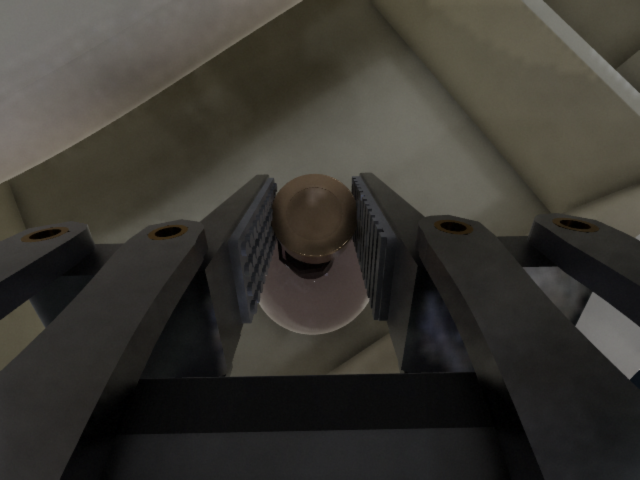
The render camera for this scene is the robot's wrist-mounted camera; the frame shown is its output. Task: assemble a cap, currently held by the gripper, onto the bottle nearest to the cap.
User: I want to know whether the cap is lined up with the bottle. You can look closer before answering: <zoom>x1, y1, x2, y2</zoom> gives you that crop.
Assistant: <zoom>230, 130, 400, 300</zoom>
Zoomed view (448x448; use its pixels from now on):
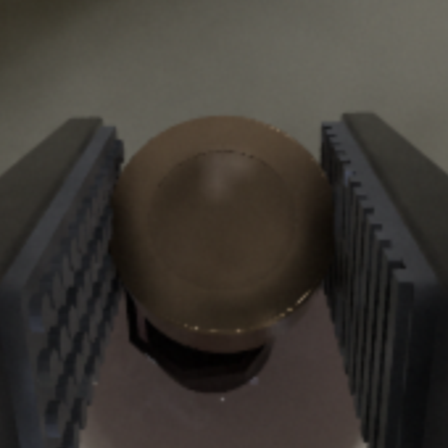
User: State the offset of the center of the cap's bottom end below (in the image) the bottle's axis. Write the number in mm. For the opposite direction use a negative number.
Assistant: -6.5
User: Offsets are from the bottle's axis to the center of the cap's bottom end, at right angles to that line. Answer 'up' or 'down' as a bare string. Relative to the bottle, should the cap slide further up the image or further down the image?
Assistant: down
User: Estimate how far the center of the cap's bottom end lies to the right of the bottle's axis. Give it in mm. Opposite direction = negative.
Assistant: +3.2
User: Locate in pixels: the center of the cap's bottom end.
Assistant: (224, 252)
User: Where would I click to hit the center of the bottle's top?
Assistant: (202, 300)
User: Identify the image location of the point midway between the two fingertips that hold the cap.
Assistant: (223, 201)
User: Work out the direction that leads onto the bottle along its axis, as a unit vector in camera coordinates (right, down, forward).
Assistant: [0.02, 0.23, 0.97]
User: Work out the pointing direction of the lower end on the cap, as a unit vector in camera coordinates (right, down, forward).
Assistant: [0.00, 0.24, 0.97]
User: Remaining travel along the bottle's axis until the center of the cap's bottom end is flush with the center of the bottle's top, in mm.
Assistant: Can't tell exactly when looking along the axis: roughly 0 to 6 mm. A side view would help.
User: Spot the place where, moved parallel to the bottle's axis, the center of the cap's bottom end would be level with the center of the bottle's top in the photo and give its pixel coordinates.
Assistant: (225, 256)
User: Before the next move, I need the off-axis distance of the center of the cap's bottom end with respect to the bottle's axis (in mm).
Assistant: 7.3 mm
